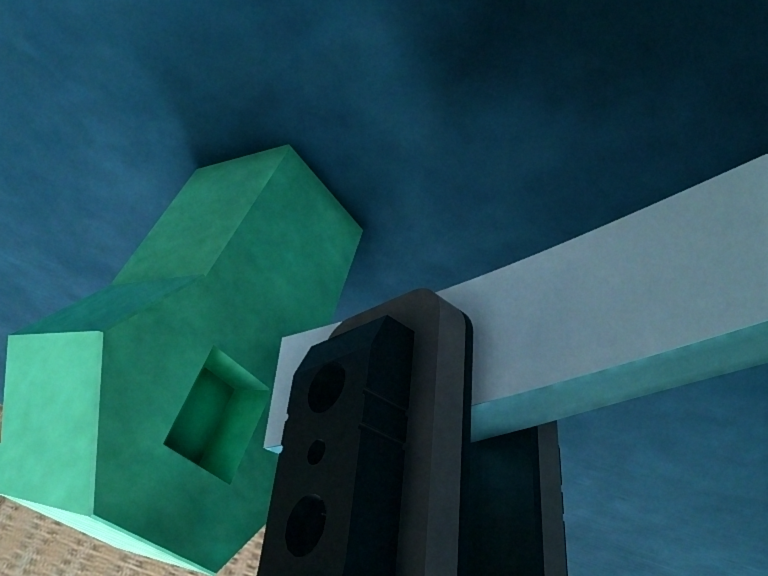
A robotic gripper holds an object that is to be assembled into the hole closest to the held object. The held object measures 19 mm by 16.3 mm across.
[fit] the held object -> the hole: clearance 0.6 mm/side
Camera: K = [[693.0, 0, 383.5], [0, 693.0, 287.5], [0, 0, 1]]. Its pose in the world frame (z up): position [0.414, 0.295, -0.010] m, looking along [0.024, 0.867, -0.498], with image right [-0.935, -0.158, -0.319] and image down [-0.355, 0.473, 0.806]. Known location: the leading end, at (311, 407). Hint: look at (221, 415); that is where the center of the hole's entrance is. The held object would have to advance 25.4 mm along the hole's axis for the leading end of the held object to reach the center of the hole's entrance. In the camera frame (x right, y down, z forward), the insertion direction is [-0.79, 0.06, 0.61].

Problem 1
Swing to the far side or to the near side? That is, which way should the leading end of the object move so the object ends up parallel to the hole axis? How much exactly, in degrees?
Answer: 5° to the near side
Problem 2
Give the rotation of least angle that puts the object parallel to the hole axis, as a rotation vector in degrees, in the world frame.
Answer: [-8, 9, -11]
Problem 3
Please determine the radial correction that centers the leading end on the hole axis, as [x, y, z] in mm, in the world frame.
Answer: [-2.1, 2.2, 1.1]
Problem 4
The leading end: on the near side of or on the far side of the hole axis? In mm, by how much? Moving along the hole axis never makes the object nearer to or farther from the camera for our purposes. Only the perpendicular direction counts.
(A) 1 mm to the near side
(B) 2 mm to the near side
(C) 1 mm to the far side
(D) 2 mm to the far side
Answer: B
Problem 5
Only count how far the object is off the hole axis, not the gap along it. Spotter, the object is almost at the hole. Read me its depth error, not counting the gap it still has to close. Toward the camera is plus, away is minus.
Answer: +2 mm
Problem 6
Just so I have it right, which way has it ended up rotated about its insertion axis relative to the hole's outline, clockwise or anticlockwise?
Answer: Anticlockwise
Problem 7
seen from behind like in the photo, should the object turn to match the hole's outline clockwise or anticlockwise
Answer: clockwise
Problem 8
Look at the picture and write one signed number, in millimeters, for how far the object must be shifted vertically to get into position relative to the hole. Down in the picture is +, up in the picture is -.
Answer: +2 mm
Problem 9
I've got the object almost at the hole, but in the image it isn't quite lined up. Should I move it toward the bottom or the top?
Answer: bottom
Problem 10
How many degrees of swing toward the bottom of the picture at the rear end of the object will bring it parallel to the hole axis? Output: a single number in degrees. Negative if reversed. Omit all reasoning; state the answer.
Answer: +15
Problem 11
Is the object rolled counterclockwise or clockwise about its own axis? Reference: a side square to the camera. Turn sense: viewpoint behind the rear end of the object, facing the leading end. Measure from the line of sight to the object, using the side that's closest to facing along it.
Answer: Clockwise
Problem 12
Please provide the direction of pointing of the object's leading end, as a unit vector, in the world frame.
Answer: [0.57, 0.79, 0.21]
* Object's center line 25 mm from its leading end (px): (427, 366)
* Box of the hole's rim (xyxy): [162, 344, 272, 485]
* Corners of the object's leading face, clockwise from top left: (282, 337), (352, 374), (341, 478), (263, 447)
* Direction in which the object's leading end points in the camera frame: [-0.73, 0.34, 0.60]
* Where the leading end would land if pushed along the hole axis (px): (213, 402)
